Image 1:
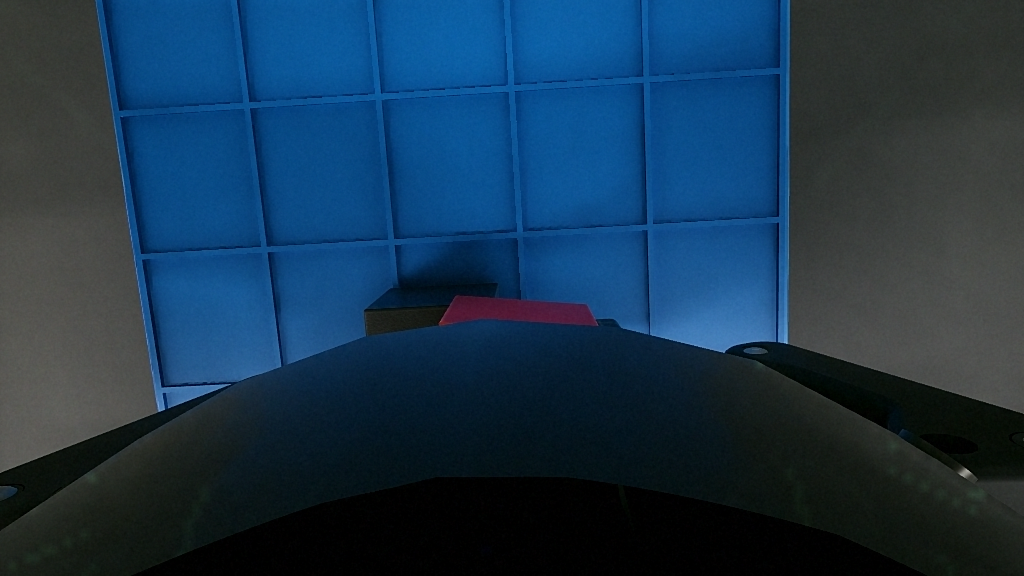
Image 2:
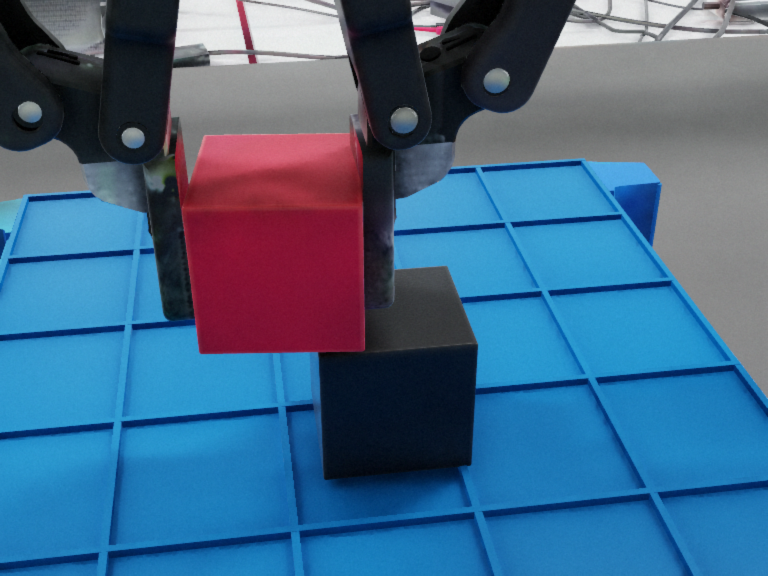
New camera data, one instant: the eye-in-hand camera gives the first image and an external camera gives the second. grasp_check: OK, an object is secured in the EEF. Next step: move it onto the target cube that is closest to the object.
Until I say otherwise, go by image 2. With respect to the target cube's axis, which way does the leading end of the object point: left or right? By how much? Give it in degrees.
0 degrees

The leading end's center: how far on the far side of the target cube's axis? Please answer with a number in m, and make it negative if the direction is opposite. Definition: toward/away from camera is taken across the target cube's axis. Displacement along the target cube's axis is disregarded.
-0.0033

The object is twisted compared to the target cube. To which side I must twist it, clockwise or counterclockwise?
Counterclockwise

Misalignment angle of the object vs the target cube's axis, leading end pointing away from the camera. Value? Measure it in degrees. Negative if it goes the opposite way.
+1

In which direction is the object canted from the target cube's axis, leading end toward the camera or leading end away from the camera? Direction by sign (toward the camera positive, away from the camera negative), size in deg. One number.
-1
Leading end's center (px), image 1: (517, 363)
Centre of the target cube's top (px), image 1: (432, 369)
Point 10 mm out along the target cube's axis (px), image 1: (427, 380)
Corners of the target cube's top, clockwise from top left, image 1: (362, 309), (493, 302), (501, 428), (374, 434)
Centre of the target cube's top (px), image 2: (387, 307)
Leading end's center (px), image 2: (286, 308)
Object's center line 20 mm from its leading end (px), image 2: (281, 230)
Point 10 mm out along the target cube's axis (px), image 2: (387, 270)
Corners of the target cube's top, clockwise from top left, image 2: (304, 274), (448, 264), (479, 344), (318, 357)
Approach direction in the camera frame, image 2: [0.00, 0.85, 0.52]
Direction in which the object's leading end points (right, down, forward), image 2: [0.00, 0.85, 0.53]
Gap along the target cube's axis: 0.0026 m
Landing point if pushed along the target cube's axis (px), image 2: (287, 318)
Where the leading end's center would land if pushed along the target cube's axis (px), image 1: (517, 361)
